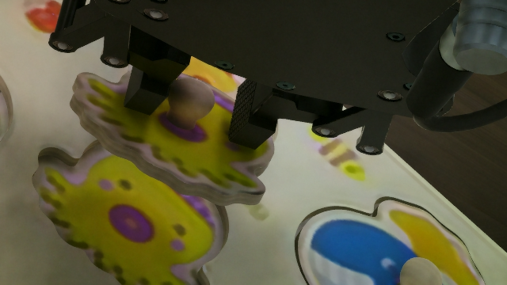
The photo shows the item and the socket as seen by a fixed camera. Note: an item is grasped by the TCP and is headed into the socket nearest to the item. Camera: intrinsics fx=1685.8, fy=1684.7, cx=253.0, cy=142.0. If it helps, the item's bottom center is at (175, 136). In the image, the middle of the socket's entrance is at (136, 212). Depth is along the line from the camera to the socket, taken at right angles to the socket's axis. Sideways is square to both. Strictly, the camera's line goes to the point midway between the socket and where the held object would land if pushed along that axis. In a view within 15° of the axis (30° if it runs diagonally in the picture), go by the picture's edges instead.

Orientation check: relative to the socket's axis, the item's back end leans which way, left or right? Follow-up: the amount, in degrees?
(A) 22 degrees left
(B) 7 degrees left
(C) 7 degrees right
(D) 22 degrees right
B
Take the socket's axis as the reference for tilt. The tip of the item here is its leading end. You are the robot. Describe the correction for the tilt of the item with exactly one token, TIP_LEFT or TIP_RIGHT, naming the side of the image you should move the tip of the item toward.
TIP_LEFT
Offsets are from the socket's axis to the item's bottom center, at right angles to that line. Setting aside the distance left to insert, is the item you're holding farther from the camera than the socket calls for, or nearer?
Farther
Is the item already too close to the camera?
No
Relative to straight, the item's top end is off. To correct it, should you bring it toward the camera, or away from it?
toward
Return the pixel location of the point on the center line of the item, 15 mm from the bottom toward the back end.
(196, 91)
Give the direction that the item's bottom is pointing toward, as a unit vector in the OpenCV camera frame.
[-0.40, 0.79, 0.46]
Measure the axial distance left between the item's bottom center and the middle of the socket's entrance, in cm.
2.91 cm
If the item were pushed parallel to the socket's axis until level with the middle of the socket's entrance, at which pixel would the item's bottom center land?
(131, 202)
